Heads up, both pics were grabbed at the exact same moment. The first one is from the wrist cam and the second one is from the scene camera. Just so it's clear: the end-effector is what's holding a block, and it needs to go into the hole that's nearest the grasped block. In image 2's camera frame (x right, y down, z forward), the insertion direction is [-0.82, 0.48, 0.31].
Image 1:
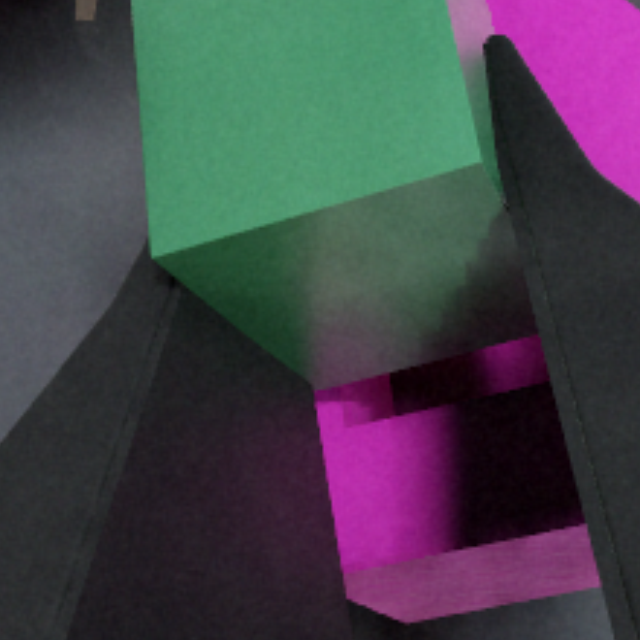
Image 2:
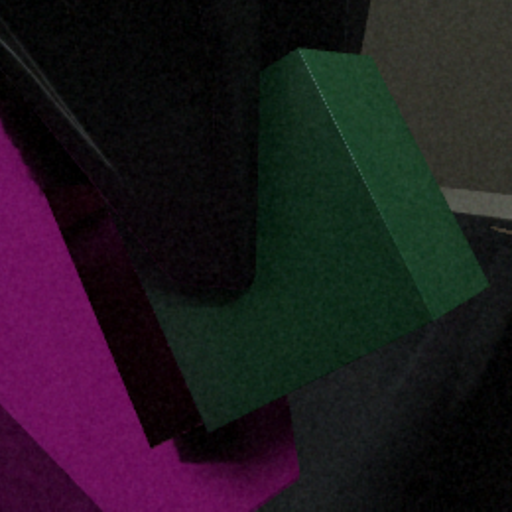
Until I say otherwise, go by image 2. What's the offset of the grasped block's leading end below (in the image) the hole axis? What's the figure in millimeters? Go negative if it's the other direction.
1.6

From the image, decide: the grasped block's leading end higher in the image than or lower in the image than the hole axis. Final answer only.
lower

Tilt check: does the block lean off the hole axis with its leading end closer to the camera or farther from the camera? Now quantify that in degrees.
0°

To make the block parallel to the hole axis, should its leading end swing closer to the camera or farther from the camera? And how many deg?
0°

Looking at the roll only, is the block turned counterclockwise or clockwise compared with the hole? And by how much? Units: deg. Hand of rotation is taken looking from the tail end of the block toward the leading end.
counterclockwise, 1°
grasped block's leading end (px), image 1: [406, 191]
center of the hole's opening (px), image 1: [436, 233]
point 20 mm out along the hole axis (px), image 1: [380, 151]
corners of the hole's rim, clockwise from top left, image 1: [304, 118], [520, 53], [593, 370], [344, 428]
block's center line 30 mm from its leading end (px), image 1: [306, 42]
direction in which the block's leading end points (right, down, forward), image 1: [0.32, 0.40, 0.86]
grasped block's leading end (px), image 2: [197, 286]
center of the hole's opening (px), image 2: [149, 300]
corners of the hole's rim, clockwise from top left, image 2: [42, 188], [147, 178], [246, 401], [151, 449]
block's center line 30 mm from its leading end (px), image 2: [363, 194]
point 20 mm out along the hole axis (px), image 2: [254, 242]
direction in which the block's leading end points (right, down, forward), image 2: [-0.81, 0.49, 0.32]
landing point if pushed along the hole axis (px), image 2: [156, 309]
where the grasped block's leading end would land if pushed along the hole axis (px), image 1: [427, 222]
